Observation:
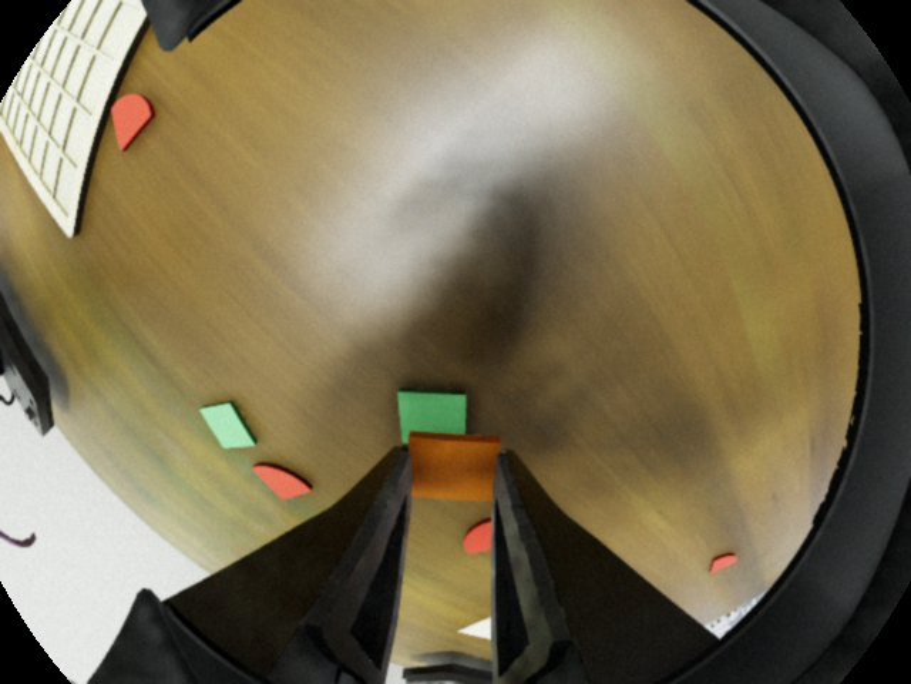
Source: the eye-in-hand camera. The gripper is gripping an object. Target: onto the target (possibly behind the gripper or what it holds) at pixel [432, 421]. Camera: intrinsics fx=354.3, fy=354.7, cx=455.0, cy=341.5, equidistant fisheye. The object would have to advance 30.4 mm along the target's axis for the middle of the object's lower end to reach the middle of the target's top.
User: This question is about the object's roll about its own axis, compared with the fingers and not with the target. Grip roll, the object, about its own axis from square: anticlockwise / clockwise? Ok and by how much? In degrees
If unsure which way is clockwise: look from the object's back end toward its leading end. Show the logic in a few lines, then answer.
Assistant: Across its leading end, its midline runs from [411, 461] to [496, 467]
Square in the fingers, that would run from [411, 461] to [496, 467]
So it's rolled about 0°
Answer: 0 degrees
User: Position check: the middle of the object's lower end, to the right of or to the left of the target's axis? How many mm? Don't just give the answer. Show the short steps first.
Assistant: Leading end at [453, 464], target at [432, 421]
Gap along the axis ≈ 30.4 mm
Pushed straight on, it lands at [459, 405]
Its miss has a component of 24.7 px to the right
Scale that way ≈ 2.74 px/mm
Offset = 24.7 / 2.74 = 9.0 mm
Answer: Right, 9.0 mm
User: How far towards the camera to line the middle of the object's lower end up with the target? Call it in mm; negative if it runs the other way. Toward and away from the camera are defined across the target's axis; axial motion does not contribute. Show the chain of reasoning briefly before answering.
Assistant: Leading end at [453, 464], target at [432, 421]
Gap along the axis ≈ 30.4 mm
Pushed straight on, it lands at [459, 405]
Its miss has a component of 19.6 px nearer to the camera
Scale that way ≈ 2.17 px/mm
Offset = 19.6 / 2.17 = 9.0 mm
Answer: -9.0
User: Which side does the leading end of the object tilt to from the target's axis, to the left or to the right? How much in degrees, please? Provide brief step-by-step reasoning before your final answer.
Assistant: Leading end at [453, 464]
10 mm back along its center line: [451, 491]
If it were straight, that would be at [451, 490]
The difference has a component of 0.3 px to the right
At about 3.72 px/mm, that's 0.3 / 3.72 = 0.1 mm
Its back end leans asin(0.1 / 10) = 1° that way, so its leading end points to the left
Answer: Left, 1 degree
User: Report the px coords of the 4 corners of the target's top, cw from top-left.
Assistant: [396, 391], [466, 394], [464, 447], [402, 443]
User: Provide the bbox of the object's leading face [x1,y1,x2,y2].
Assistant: [409, 430, 500, 493]
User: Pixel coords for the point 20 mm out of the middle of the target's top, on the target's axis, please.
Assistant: [424, 457]
